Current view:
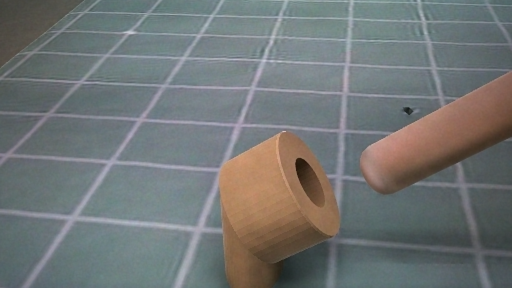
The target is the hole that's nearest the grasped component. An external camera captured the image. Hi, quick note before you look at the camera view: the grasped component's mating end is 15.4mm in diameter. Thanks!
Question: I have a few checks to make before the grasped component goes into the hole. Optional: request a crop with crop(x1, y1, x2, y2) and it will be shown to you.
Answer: crop(232, 8, 512, 288)
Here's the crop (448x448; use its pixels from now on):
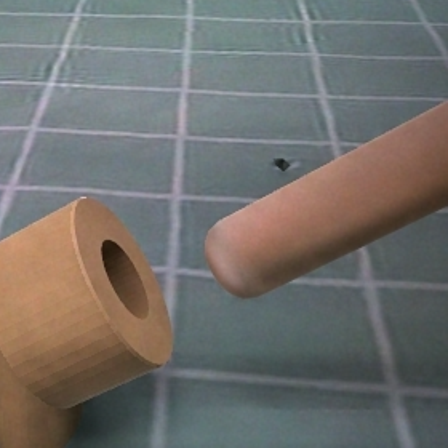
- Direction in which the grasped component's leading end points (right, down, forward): [-0.76, 0.45, 0.46]
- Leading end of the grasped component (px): [219, 268]
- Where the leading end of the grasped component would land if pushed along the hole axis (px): [149, 302]
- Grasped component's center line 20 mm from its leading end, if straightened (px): [320, 220]
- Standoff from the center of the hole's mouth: 15.1 mm
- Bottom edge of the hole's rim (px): [145, 318]
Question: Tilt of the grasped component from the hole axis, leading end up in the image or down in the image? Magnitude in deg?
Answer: 1° down
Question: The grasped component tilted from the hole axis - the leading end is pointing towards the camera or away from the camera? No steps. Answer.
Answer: Away
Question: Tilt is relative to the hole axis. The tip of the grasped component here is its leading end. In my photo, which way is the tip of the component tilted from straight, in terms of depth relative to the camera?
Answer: Away from the camera
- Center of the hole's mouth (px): [125, 278]
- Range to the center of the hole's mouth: 17.8 cm
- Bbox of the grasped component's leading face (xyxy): [199, 235, 239, 301]
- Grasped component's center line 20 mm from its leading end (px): [317, 218]
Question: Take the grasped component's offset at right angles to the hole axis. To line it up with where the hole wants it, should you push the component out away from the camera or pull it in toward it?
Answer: Pull in
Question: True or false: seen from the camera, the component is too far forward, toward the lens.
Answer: False
